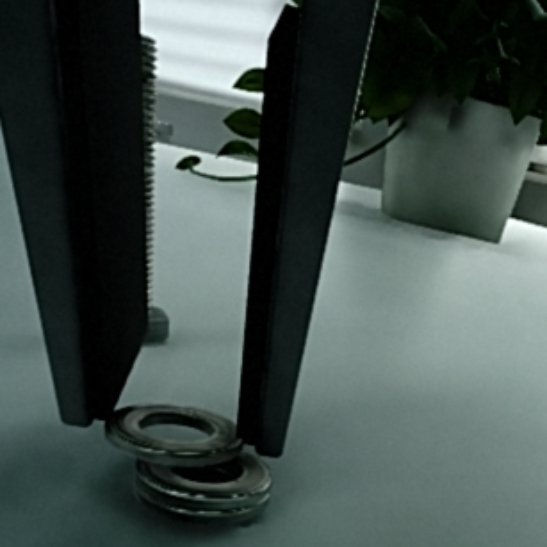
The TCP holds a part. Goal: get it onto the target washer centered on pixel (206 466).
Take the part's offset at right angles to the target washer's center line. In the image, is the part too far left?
Yes
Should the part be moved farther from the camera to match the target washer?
No
